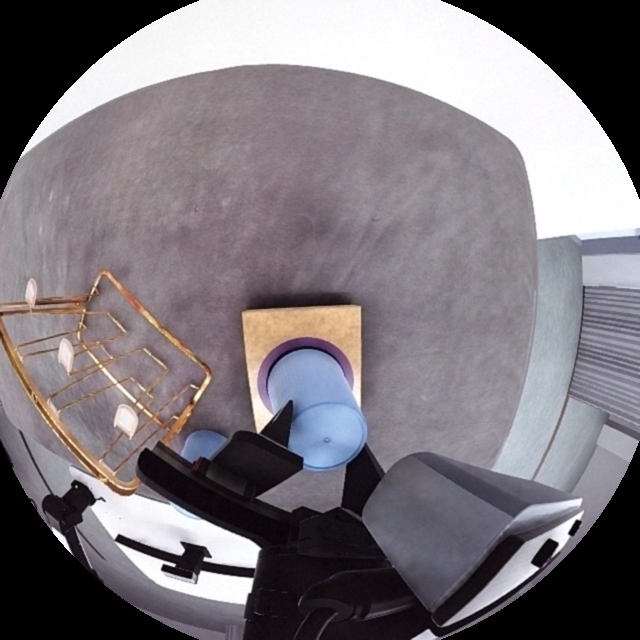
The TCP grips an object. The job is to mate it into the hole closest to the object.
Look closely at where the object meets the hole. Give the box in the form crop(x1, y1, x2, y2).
crop(160, 320, 370, 530)
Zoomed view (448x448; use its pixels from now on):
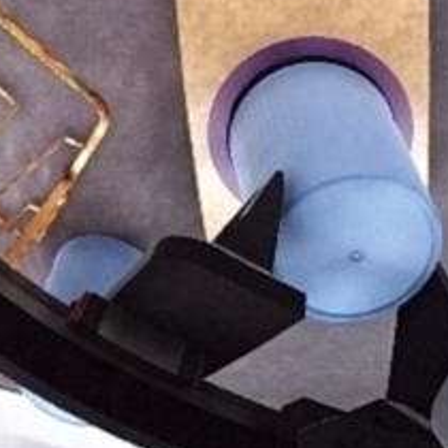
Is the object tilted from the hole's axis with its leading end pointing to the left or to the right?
Left
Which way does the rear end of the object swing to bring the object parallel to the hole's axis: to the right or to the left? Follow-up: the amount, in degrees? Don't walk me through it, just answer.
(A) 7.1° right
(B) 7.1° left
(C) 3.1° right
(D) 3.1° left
D
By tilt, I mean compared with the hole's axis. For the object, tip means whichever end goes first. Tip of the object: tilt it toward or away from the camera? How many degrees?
Toward, 2.7°
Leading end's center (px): [313, 143]
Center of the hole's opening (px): [311, 138]
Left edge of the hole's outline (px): [228, 153]
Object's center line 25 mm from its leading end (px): [320, 161]
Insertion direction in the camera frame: [-0.13, -0.12, 0.98]
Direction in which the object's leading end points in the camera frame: [-0.17, -0.06, 0.98]
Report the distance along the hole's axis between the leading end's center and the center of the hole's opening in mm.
Hard to tell at this size: roughly 0 to 14 mm. A closer look would settle it.
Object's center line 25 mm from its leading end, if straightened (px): [318, 164]
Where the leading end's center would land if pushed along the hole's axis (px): [313, 140]
